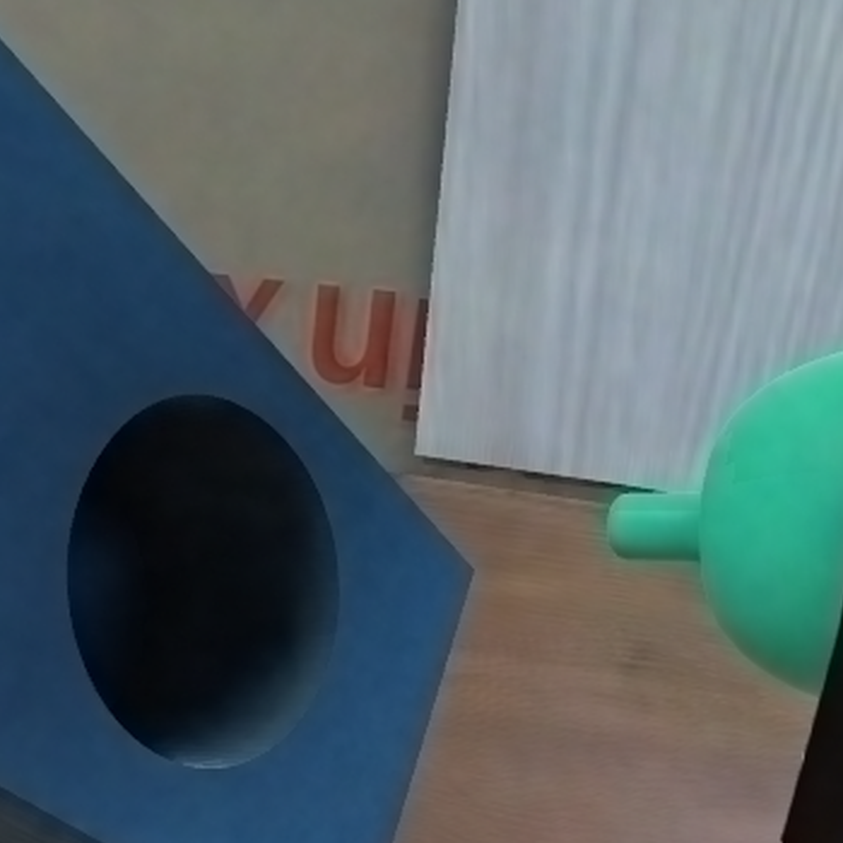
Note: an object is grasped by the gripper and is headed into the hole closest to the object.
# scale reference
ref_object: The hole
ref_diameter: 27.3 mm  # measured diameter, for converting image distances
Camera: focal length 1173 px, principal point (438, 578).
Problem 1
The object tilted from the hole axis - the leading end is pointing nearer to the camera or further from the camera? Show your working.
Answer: Leading end at (614, 526)
10 mm back along its center line: (769, 528)
If it were straight, that would be at (764, 512)
The difference has a component of 5.8 px further from the camera
At about 5.52 px/mm, that's 5.8 / 5.52 = 1.1 mm
Its tail end leans asin(1.1 / 10) = 6° that way, so its leading end points nearer to the camera
Final answer: nearer
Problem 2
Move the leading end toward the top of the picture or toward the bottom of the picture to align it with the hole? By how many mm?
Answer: down, 1.4 mm
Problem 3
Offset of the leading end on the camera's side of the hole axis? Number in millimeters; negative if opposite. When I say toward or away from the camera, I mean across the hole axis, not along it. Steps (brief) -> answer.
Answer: Leading end at (614, 526), hole at (220, 580)
Gap along the axis ≈ 28.4 mm
Pushed straight in, it lands at (287, 556)
Its miss has a component of 69.0 px further from the camera
Scale that way ≈ 9.12 px/mm
Offset = 69.0 / 9.12 = 7.6 mm
Final answer: -7.6
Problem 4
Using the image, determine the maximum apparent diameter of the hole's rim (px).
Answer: 375 px
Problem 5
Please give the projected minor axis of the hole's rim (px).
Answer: 270 px
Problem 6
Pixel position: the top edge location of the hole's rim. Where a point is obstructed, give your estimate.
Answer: (203, 394)
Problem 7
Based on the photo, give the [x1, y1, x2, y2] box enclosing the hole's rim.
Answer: [66, 394, 339, 767]
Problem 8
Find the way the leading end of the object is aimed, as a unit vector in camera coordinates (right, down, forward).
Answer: [-0.88, -0.03, 0.47]
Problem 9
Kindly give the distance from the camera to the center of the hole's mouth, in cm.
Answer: 8.8 cm
